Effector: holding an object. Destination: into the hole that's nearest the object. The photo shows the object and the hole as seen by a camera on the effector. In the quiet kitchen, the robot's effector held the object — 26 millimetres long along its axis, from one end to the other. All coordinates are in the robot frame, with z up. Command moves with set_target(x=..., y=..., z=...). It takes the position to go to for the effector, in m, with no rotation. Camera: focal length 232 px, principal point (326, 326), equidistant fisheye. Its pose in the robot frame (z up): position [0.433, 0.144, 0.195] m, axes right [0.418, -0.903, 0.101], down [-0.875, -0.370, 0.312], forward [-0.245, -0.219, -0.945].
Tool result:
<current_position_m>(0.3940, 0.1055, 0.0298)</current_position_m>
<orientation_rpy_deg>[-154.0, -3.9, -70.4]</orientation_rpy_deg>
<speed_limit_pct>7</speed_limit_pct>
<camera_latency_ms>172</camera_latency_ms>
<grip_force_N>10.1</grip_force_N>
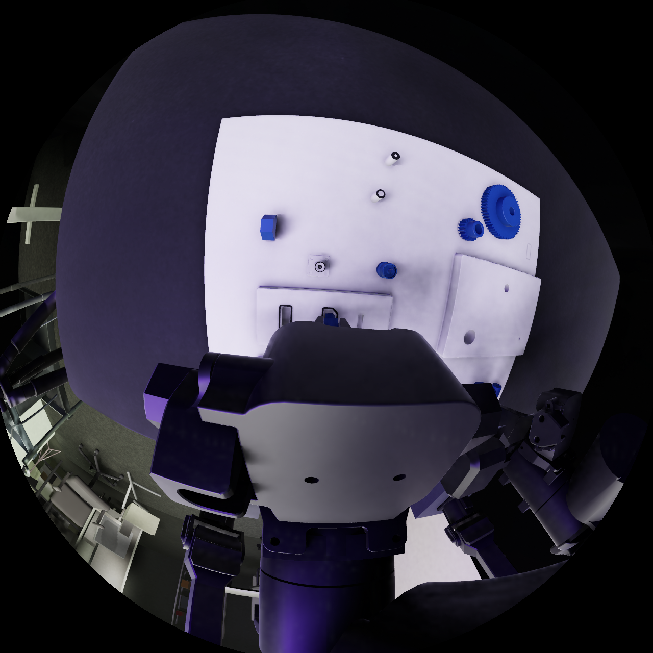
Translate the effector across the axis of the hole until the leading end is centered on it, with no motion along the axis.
set_target(x=0.3937, y=0.1055, z=0.0298)

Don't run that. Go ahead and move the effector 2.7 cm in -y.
set_target(x=0.3940, y=0.0785, z=0.0298)
